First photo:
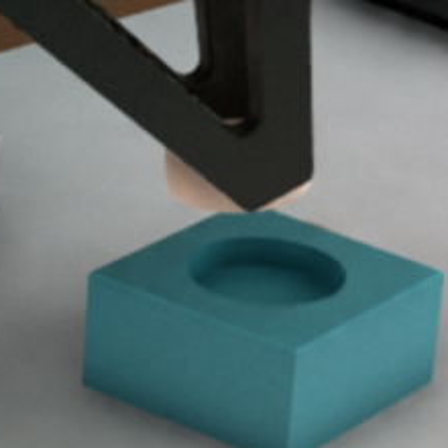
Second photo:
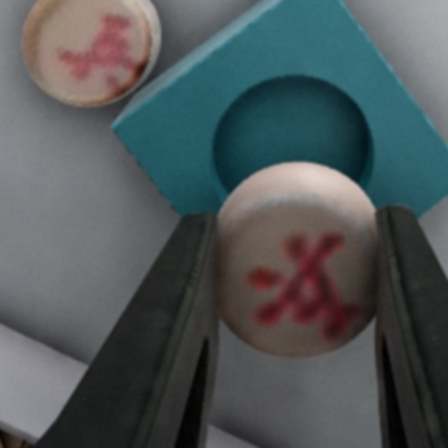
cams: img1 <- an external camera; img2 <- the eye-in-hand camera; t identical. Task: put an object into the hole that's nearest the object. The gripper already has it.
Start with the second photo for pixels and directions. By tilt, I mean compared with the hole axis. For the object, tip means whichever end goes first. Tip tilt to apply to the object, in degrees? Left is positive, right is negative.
+5°
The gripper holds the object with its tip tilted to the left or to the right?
The tip is tilted to the right.
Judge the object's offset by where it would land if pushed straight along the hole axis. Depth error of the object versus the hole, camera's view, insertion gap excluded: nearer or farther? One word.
farther
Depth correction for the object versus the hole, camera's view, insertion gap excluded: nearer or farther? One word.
nearer
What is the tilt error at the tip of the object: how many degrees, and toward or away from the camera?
5° toward the camera
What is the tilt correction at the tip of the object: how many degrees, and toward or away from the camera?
5° away from the camera
